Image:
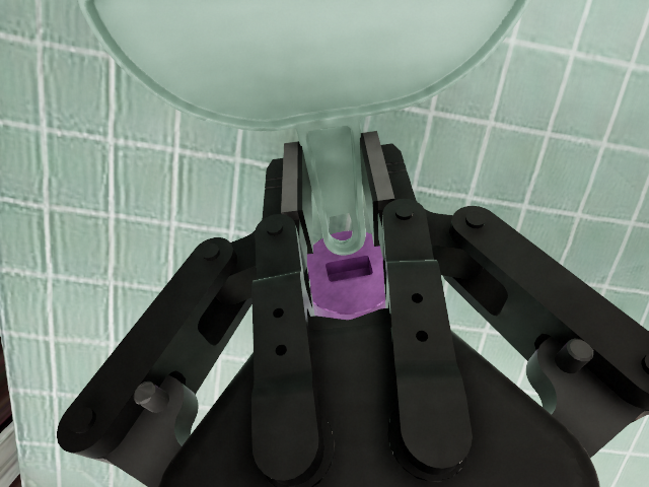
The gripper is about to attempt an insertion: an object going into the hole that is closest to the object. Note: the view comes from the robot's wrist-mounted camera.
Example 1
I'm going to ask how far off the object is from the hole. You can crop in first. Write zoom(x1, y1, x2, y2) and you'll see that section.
zoom(250, 150, 450, 350)
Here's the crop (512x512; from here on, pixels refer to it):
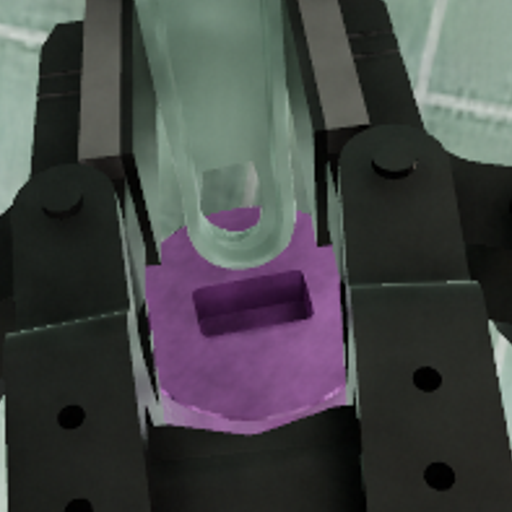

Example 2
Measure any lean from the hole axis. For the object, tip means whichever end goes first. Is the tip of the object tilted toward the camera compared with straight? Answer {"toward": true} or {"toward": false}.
{"toward": false}

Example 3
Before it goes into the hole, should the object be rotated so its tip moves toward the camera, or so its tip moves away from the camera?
It should be rotated so its tip moves toward the camera.

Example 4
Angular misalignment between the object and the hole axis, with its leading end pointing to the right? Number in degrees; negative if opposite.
0

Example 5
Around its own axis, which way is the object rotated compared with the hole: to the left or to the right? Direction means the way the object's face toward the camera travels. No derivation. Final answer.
left

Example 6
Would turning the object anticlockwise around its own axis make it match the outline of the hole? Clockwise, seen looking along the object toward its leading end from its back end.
yes

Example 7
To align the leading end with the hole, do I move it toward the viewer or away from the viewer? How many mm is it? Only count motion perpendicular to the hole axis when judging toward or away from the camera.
0 mm

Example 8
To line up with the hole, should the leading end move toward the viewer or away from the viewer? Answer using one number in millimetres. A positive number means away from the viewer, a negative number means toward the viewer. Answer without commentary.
0

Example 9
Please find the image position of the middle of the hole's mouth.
(252, 303)

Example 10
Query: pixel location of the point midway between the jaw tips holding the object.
(214, 47)

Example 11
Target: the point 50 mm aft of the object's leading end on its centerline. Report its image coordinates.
(217, 72)

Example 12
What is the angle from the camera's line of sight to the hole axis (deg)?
35°

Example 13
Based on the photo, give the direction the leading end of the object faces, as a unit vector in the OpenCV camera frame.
[0.13, 0.59, 0.80]

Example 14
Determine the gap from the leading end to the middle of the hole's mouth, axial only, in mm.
17 mm

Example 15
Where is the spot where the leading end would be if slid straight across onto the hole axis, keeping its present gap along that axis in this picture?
(245, 254)

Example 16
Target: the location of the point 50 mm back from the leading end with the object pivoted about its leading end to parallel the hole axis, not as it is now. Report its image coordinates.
(218, 62)

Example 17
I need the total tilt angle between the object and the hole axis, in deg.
3°
